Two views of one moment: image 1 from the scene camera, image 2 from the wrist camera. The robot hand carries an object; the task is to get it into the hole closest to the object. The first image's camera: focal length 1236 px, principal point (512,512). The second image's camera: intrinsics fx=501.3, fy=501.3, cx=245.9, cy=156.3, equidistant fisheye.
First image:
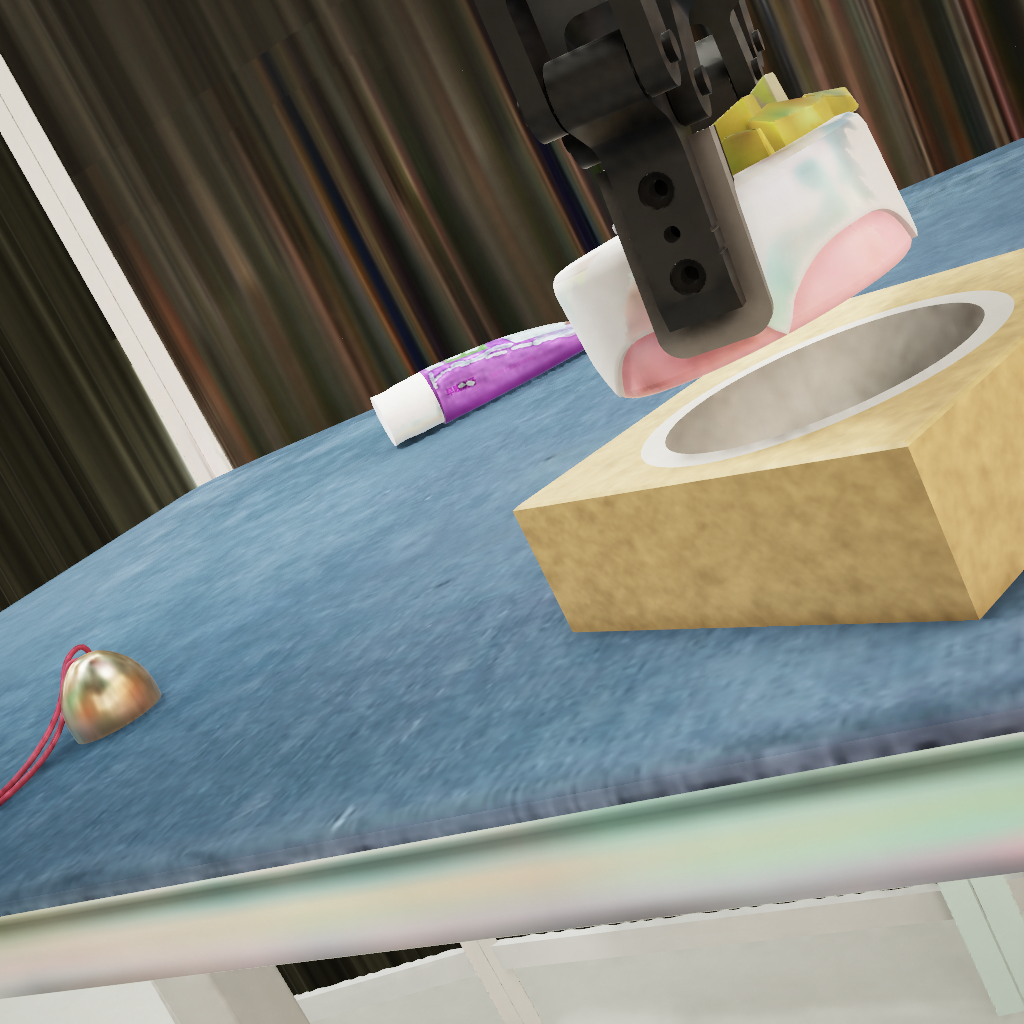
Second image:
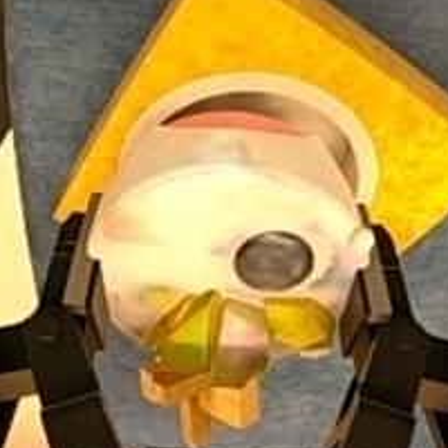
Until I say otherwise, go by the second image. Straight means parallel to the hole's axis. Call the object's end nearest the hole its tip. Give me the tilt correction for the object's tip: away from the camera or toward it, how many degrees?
Toward the camera, 4°
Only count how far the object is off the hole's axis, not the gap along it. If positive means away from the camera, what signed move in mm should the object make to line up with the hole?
+5.5 mm
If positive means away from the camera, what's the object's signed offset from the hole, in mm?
-5.5 mm
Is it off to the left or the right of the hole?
left
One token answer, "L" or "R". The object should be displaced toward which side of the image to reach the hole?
R
